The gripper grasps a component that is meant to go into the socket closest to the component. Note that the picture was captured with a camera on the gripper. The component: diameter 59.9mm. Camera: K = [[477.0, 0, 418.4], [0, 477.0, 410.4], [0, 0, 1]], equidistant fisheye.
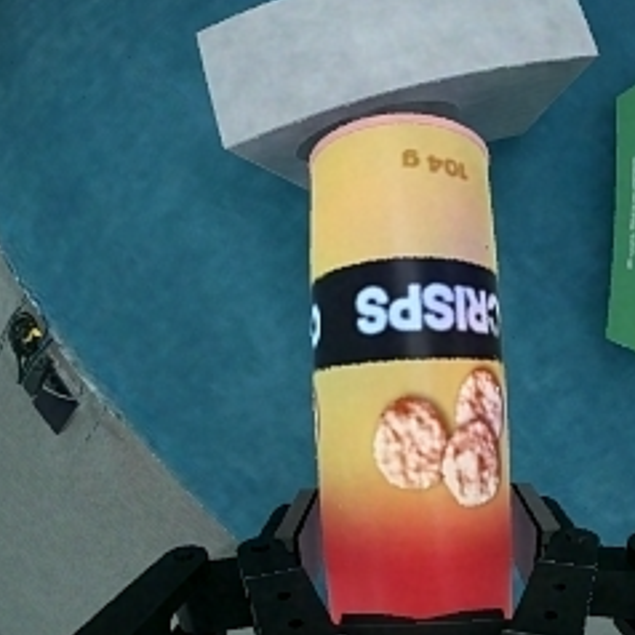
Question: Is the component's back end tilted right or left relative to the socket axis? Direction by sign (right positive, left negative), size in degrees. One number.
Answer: -11.8

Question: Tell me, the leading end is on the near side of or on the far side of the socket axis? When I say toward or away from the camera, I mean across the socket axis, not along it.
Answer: near side

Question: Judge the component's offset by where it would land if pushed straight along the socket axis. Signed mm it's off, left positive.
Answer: -4.2 mm

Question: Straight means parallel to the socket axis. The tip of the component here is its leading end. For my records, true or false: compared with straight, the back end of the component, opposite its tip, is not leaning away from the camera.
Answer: True

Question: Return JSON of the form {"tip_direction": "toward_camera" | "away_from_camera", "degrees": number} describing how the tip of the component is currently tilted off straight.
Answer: {"tip_direction": "away_from_camera", "degrees": 19.8}

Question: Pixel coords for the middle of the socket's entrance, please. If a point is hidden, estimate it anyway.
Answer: [377, 133]

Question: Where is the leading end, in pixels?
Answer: [399, 162]

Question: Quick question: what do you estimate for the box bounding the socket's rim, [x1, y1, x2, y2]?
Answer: [296, 100, 459, 162]

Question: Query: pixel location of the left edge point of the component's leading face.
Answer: [313, 173]

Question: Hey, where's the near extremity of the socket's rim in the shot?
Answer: [369, 109]

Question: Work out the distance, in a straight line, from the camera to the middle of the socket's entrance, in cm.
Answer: 19.1 cm

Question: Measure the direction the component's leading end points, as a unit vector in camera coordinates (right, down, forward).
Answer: [-0.05, -1.00, 0.01]

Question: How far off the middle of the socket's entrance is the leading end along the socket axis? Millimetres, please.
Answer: 17.8 mm

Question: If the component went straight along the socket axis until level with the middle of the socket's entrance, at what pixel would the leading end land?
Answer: [385, 116]
